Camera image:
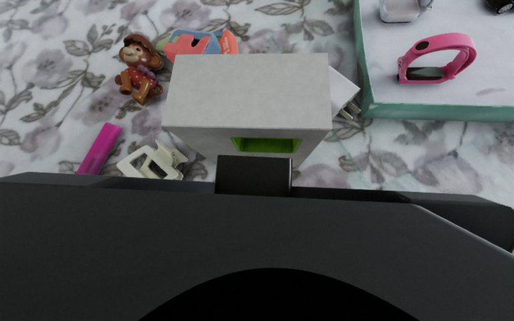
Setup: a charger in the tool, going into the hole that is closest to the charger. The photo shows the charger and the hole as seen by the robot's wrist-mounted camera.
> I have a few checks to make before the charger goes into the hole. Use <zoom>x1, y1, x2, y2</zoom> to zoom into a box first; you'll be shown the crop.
<zoom>170, 70, 330, 230</zoom>
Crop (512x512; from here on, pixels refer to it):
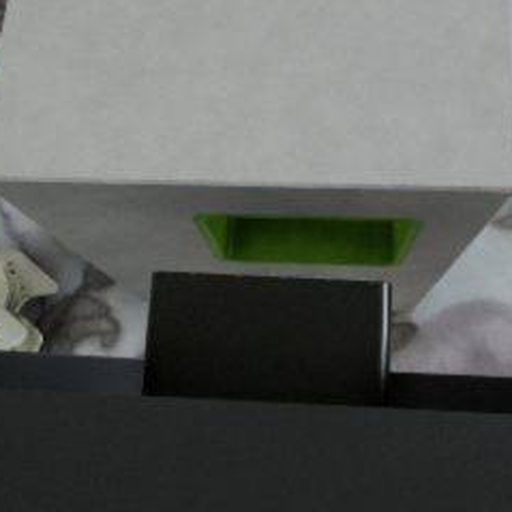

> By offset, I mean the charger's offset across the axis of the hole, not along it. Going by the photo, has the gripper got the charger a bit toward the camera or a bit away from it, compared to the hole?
A bit toward the camera, 17 mm.

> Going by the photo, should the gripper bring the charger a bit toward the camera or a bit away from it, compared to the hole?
A bit away from the camera, 17 mm.

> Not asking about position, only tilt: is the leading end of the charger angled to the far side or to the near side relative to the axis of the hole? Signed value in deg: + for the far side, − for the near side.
-6

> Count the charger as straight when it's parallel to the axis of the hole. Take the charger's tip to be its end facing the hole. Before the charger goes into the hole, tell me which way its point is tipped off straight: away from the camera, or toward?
Toward

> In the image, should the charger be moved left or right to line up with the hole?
Right

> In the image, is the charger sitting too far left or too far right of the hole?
Left

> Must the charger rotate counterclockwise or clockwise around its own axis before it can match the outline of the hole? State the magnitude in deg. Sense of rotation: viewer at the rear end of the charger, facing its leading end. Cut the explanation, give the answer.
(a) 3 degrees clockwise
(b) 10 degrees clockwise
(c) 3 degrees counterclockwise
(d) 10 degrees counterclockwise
c

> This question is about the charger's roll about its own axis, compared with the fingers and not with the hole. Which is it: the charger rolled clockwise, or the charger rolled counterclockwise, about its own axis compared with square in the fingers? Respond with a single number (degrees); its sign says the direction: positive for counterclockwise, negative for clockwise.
2
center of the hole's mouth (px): (307, 243)
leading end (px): (272, 286)
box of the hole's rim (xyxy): [202, 216, 413, 265]
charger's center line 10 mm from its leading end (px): (269, 339)
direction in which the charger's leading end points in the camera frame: [0.05, -0.99, 0.14]
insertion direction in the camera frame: [0.05, -0.97, 0.24]
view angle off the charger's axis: 82 degrees
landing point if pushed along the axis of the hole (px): (276, 213)
